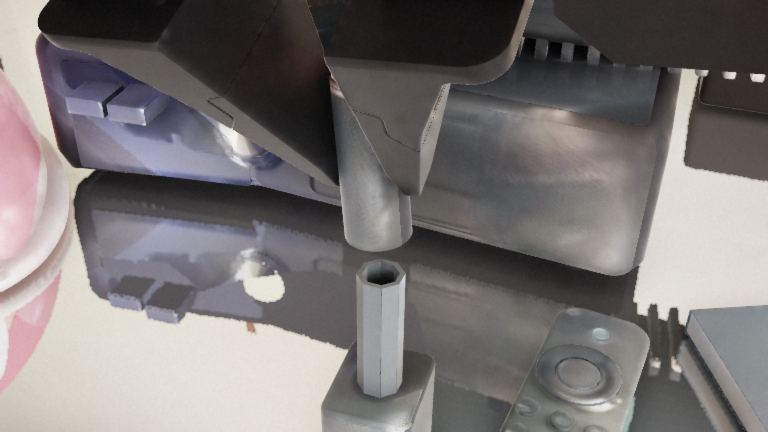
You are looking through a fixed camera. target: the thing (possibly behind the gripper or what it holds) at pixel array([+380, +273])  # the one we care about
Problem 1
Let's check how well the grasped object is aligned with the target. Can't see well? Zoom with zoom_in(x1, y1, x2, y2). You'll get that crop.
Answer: zoom_in(250, 110, 460, 320)
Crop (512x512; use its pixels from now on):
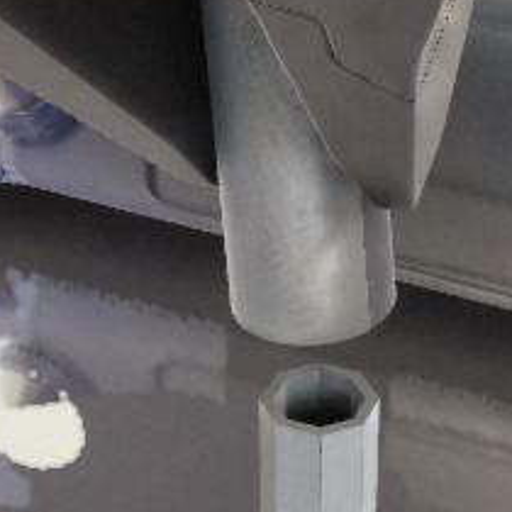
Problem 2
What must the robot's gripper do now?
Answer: Swing the grasped object's rear end 5° right, pivoting on its bottom. Move the grasped object 0.0018 m to the far side. Then push it straight on.
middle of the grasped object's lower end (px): (313, 298)
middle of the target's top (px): (319, 398)
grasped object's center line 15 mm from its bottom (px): (302, 173)
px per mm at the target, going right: 9.2
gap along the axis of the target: 0.0143 m
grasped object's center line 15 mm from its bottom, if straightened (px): (314, 175)
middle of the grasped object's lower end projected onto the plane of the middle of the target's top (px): (312, 408)
